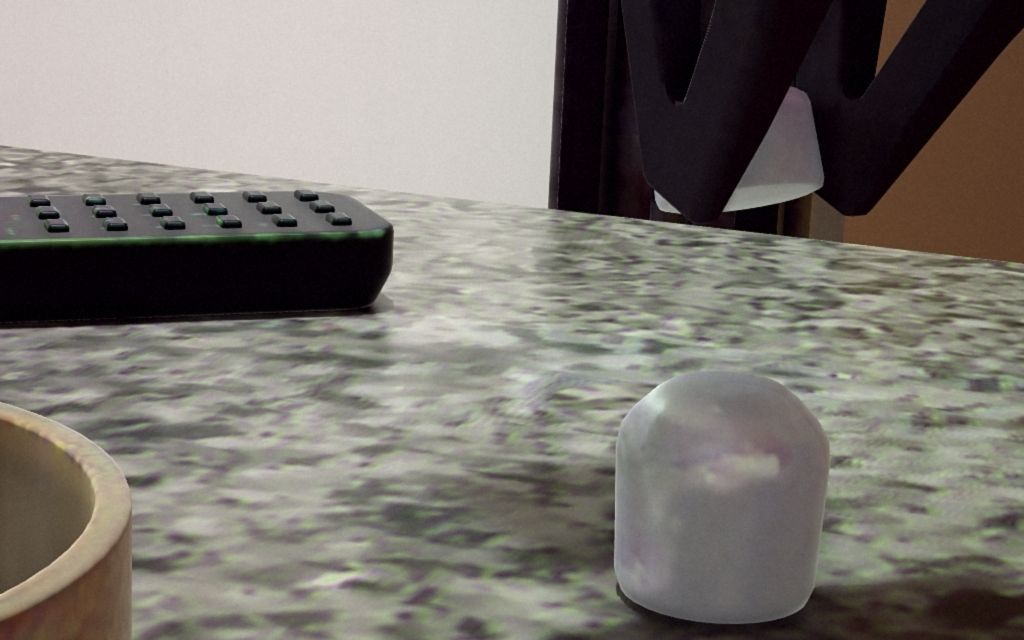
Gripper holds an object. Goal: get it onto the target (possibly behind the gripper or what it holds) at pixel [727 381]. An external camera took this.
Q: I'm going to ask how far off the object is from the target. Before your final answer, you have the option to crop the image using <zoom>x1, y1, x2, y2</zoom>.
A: <zoom>560, 90, 940, 470</zoom>
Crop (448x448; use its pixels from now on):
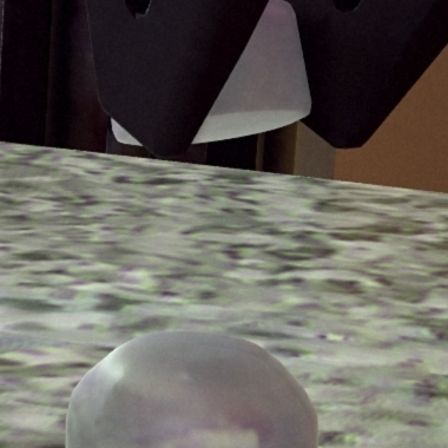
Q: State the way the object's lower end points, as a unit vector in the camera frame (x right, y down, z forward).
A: [0.13, 0.99, -0.10]
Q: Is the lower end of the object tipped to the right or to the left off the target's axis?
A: right
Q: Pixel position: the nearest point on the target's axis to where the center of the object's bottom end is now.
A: [213, 128]
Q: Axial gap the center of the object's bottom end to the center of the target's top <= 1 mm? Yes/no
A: no
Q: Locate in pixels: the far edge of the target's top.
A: [199, 325]
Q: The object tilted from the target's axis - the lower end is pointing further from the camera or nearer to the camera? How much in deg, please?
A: 18.2° nearer
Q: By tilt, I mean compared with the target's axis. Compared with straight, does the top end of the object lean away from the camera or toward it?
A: away
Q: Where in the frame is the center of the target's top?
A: [197, 343]
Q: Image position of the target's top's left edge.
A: [124, 338]
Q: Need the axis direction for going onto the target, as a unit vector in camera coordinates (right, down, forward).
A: [-0.04, 0.97, 0.23]
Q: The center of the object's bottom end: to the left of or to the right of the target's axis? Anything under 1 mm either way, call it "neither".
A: neither
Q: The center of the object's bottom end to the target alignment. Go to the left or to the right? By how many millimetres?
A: 0 mm
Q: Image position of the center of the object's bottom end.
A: [213, 129]
